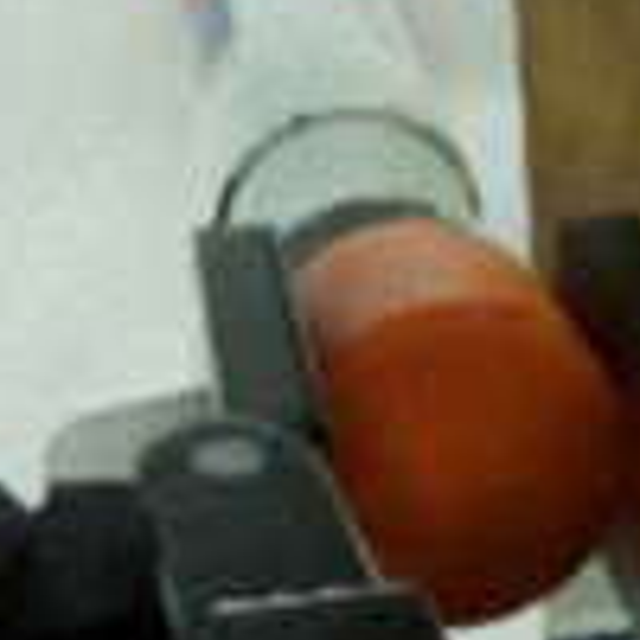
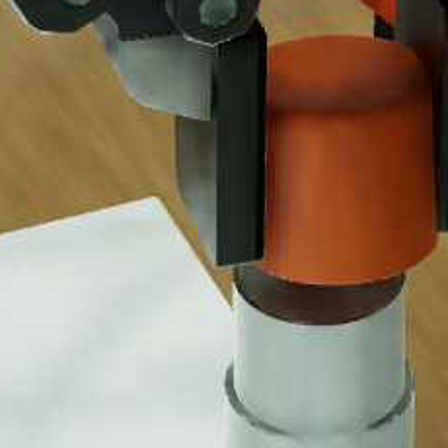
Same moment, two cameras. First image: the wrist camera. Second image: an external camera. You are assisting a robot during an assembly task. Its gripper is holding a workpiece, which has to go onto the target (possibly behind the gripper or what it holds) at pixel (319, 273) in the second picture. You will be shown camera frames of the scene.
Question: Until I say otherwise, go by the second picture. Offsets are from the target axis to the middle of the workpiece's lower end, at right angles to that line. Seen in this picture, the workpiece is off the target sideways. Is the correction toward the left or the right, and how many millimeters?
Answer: Toward the left, 2.7 mm
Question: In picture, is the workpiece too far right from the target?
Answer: Yes
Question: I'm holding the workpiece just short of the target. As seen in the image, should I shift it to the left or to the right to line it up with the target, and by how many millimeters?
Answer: To the left, 2.7 mm
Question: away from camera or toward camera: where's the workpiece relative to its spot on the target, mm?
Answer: toward camera, 1.1 mm
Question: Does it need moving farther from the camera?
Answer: Yes.
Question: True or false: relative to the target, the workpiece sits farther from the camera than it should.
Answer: False
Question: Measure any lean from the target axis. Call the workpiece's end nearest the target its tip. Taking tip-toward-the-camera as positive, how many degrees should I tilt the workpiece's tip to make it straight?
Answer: -9 degrees
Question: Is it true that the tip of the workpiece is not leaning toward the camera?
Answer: No
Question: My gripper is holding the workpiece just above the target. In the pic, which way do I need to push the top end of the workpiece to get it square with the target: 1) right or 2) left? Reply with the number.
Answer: 1
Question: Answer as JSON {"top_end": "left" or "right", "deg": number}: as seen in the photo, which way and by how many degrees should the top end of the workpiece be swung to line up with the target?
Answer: {"top_end": "right", "deg": 2}
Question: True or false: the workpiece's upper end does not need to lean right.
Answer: false
